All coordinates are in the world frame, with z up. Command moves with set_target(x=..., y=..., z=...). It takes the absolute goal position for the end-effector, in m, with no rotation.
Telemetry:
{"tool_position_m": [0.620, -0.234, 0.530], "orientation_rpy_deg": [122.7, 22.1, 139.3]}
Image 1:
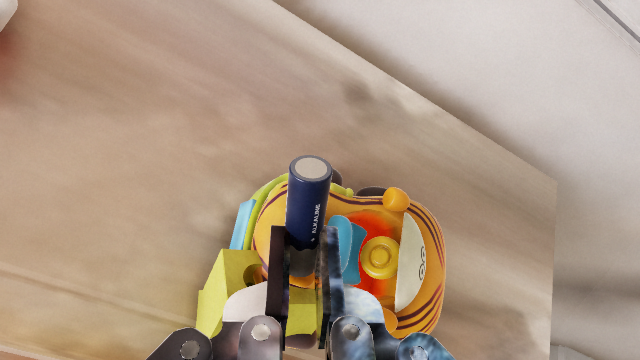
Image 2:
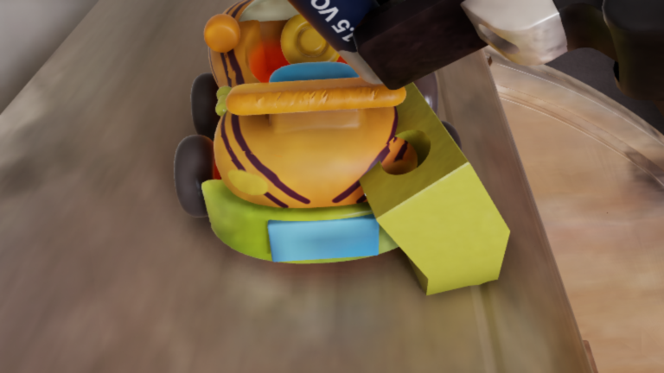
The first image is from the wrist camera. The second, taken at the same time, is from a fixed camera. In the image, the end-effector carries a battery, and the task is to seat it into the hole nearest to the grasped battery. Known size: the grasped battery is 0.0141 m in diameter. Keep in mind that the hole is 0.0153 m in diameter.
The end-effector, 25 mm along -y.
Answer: set_target(x=0.620, y=-0.259, z=0.530)
